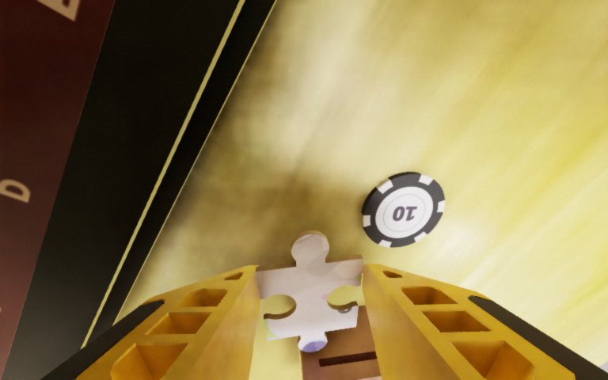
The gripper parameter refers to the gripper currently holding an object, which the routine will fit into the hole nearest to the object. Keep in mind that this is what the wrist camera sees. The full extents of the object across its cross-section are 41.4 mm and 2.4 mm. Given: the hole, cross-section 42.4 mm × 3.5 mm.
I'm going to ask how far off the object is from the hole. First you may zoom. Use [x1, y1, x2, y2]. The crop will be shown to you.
[130, 50, 460, 380]
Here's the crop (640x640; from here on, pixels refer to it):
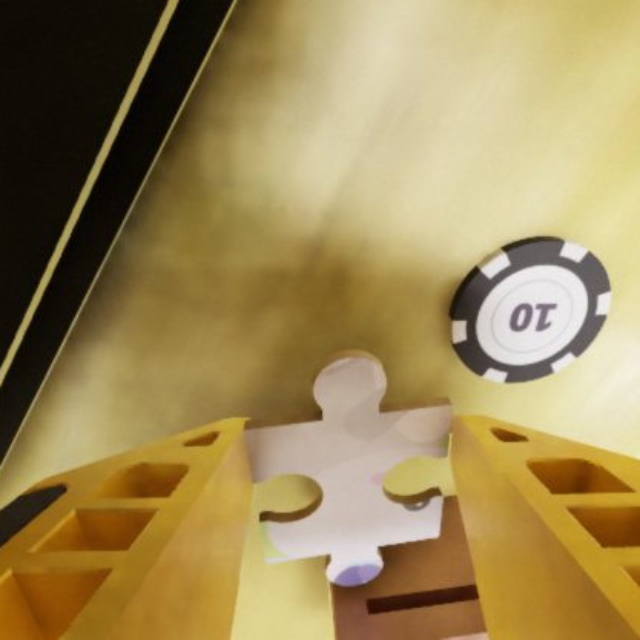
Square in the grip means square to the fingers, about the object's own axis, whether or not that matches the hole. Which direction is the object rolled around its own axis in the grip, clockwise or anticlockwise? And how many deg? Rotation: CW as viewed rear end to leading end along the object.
7 degrees anticlockwise
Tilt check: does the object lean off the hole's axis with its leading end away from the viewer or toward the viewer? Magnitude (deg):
1 degree away
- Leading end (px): (354, 580)
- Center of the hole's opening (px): (450, 595)
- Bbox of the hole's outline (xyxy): [365, 576, 535, 614]
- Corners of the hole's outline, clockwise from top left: (365, 599), (528, 576), (535, 591), (368, 614)
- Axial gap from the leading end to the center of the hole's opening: 0.28 cm
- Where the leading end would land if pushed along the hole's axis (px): (354, 587)
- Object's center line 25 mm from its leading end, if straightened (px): (352, 513)
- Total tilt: 1 degree
